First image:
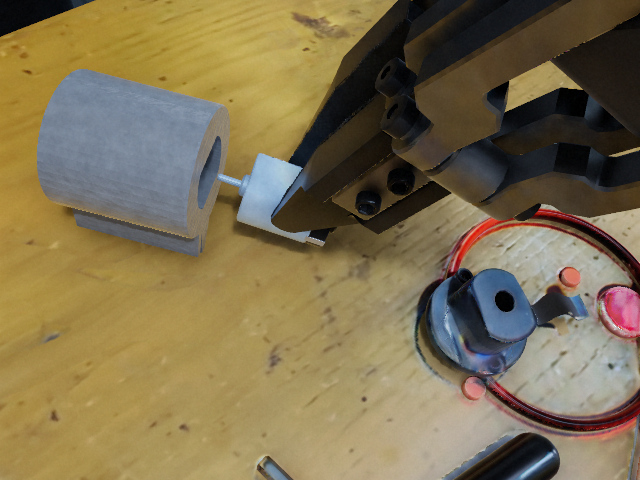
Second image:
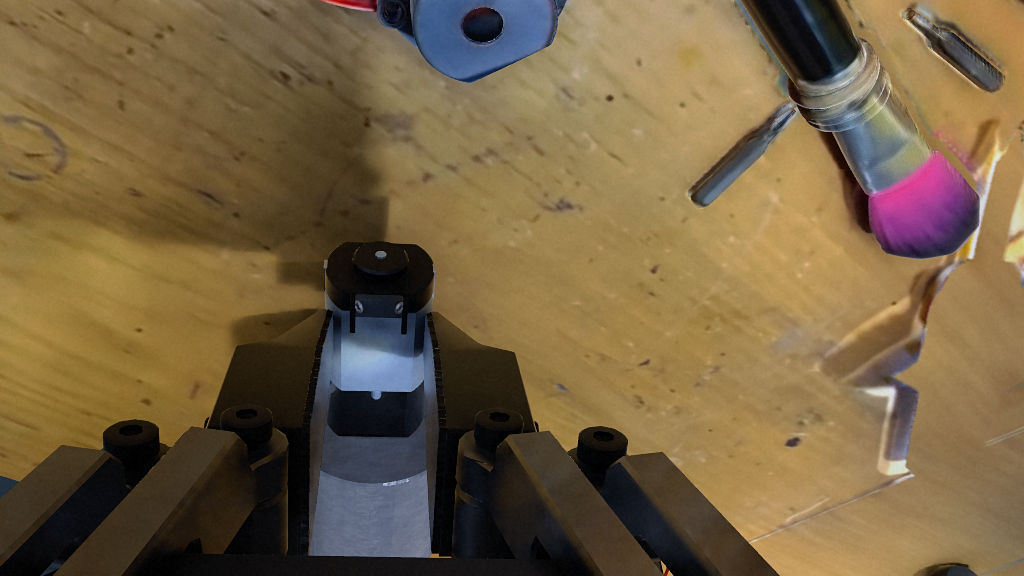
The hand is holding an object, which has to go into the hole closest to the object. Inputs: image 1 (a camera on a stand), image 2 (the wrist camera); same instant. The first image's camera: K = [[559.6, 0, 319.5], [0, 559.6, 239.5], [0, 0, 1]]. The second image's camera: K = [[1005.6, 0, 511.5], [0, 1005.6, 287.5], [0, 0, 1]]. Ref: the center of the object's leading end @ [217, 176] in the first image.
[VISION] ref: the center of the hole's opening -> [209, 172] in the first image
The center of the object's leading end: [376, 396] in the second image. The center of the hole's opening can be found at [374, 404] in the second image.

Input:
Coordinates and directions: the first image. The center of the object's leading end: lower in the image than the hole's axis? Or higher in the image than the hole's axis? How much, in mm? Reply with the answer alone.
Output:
0 mm

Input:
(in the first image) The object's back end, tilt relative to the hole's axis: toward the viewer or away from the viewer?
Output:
Away

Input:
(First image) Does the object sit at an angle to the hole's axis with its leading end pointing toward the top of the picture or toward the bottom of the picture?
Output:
Up

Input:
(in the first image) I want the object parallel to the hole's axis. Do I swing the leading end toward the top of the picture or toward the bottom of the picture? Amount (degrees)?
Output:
Down, 4°
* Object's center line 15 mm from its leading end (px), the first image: [269, 193]
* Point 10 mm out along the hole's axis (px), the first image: [244, 181]
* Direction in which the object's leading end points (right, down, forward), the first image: [-0.94, -0.31, -0.12]
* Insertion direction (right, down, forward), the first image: [-0.97, -0.25, 0.00]
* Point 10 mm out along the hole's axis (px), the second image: [375, 374]
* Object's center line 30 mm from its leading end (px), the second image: [380, 281]
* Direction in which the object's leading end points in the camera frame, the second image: [-0.11, 0.78, 0.62]
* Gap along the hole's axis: 2 mm
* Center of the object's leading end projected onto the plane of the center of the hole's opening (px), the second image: [375, 403]
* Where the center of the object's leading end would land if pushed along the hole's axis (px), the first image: [209, 174]
